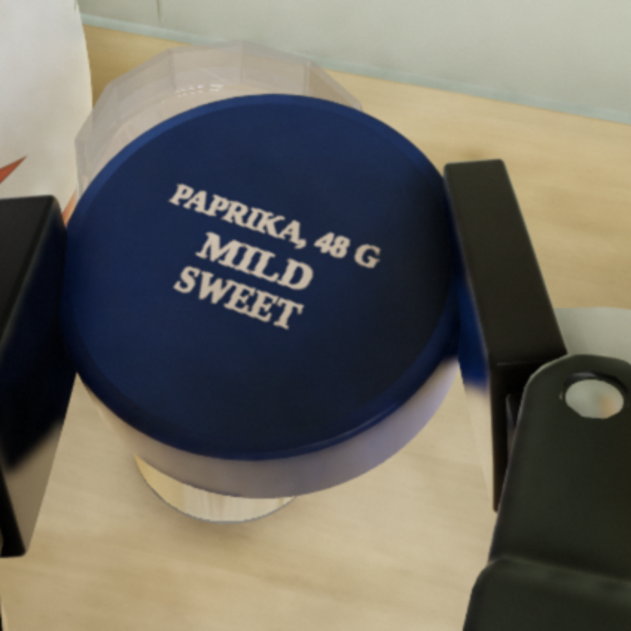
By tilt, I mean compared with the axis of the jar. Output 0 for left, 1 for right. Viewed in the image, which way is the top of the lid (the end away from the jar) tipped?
0
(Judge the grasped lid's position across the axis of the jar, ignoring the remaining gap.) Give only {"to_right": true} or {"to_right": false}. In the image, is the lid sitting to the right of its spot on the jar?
{"to_right": true}
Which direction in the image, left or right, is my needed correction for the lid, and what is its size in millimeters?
Left, 5.8 mm
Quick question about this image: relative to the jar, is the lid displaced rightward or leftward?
It's displaced rightward.
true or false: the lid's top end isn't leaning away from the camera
true
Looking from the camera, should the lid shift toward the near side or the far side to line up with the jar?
Far side
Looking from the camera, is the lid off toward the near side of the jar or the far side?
Near side
